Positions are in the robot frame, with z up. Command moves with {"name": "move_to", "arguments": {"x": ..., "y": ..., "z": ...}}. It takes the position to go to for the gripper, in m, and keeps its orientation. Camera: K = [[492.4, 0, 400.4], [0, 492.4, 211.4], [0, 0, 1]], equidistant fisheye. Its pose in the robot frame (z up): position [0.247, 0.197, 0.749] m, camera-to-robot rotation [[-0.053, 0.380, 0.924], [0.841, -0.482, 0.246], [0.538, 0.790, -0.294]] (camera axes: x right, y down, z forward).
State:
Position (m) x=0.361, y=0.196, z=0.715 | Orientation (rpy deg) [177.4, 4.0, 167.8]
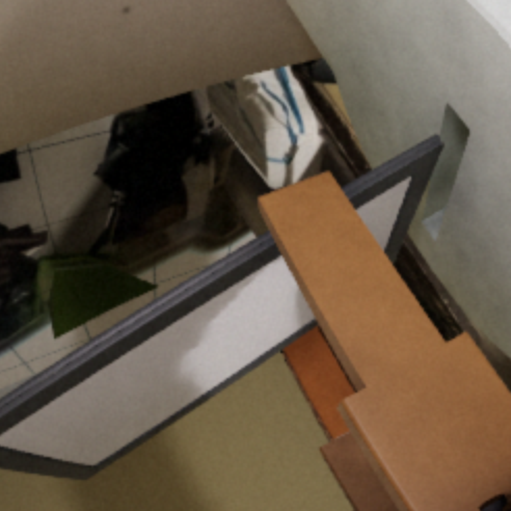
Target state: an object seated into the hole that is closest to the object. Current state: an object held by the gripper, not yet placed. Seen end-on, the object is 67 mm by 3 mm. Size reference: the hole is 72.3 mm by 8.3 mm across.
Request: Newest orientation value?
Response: [177.4, 4.0, 167.8]
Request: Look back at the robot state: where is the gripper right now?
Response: x=0.361, y=0.196, z=0.715
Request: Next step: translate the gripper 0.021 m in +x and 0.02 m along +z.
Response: {"name": "move_to", "arguments": {"x": 0.382, "y": 0.196, "z": 0.735}}
